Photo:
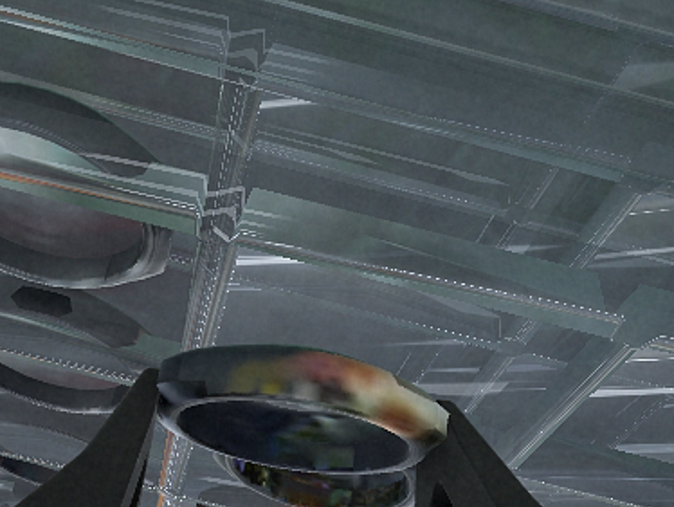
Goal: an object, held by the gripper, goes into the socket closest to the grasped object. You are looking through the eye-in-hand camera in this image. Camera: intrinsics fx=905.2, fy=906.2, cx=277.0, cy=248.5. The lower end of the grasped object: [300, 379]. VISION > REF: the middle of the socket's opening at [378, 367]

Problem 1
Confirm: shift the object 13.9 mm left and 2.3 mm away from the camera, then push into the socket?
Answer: No. That move goes the wrong way. Tilt the object's rear end 3° left and 10° toward the camera, pivoting on its leading end. Shift the object 13.9 mm right and 2.3 mm away from the camera. Then slide it straight in.
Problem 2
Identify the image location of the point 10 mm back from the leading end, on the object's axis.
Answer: [292, 433]
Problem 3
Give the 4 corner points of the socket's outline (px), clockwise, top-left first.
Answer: [227, 239], [612, 338], [494, 464], [198, 389]
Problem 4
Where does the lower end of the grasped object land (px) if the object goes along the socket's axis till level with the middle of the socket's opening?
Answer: [306, 347]
